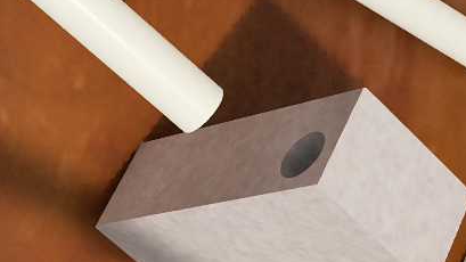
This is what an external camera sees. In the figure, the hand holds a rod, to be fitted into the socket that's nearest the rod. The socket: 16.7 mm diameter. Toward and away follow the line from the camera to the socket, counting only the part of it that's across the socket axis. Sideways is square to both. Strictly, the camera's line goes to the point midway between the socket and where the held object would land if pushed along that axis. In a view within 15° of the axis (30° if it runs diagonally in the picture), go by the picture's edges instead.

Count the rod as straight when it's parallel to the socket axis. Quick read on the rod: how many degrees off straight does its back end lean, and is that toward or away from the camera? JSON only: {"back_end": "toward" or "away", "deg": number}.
{"back_end": "away", "deg": 5}
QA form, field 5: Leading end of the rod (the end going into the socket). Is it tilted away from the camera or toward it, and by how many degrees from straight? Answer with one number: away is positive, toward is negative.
-5°
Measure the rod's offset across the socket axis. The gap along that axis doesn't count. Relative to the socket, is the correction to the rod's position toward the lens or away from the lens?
Away from the lens
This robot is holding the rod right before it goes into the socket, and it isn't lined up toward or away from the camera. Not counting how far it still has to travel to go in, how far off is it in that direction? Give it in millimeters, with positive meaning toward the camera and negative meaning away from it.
+6.0 mm
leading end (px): (203, 110)
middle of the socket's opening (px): (302, 154)
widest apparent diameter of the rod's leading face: 57 px
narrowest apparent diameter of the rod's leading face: 18 px
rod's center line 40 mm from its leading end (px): (95, 16)
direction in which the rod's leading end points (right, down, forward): [0.71, 0.61, 0.35]
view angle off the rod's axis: 71°
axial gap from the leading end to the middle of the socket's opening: 34.7 mm
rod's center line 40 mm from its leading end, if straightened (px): (100, 16)
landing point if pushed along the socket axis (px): (286, 186)
